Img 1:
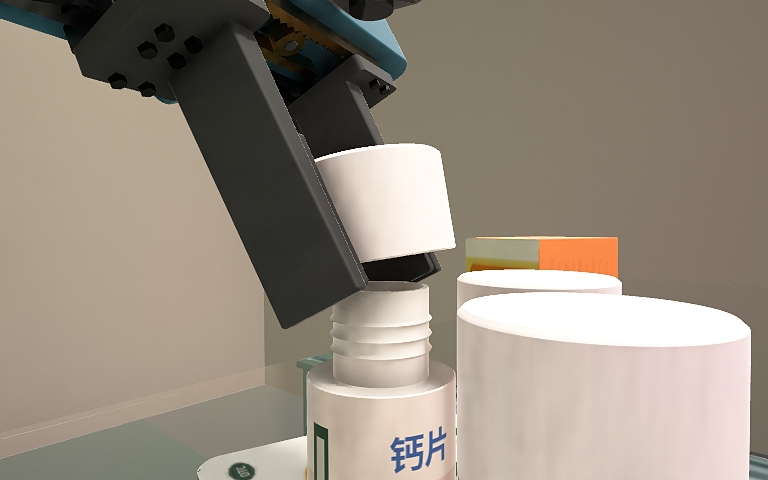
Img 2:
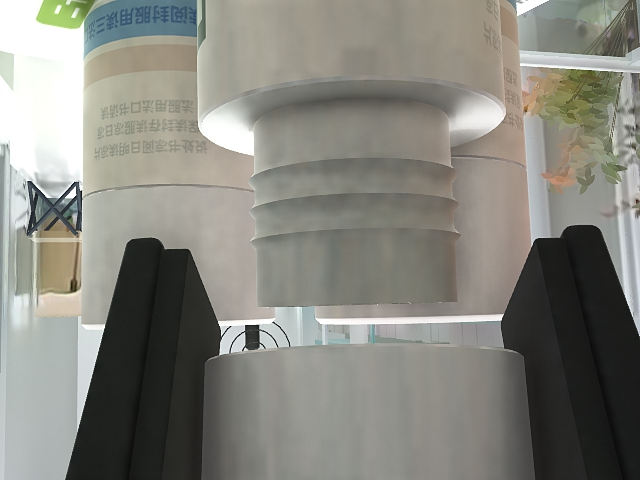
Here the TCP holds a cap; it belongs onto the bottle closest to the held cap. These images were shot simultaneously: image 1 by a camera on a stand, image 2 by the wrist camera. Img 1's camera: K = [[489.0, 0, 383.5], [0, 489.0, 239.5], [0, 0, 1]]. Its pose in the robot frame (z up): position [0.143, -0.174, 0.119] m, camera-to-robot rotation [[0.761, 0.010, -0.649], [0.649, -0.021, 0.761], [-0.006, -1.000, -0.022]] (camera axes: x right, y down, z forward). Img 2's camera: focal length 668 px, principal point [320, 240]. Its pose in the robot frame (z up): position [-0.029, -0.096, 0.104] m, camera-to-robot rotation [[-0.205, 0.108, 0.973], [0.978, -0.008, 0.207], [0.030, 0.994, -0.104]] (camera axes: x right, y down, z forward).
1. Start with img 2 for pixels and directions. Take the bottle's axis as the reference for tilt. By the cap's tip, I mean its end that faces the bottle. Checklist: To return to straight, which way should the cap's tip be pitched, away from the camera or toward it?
The tip should be pitched 9° toward the camera.

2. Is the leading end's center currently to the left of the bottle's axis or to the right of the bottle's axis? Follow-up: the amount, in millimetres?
0.4 mm right
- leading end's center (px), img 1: [381, 259]
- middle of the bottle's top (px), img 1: [380, 285]
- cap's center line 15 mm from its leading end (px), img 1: [373, 205]
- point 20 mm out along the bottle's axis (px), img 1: [380, 212]
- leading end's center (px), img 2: [362, 360]
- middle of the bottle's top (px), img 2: [356, 304]
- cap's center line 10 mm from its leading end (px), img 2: [364, 441]
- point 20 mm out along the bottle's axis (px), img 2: [362, 462]
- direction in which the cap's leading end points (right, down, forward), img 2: [-0.01, -0.96, 0.26]
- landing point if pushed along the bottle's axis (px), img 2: [360, 304]
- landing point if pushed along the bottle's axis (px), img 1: [382, 285]

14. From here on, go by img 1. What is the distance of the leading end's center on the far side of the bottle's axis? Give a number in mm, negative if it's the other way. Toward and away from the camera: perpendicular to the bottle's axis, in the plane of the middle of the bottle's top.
0.3

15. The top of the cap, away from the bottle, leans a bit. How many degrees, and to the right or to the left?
9° to the left

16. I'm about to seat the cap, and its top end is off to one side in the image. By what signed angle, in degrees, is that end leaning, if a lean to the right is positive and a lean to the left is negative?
-9°
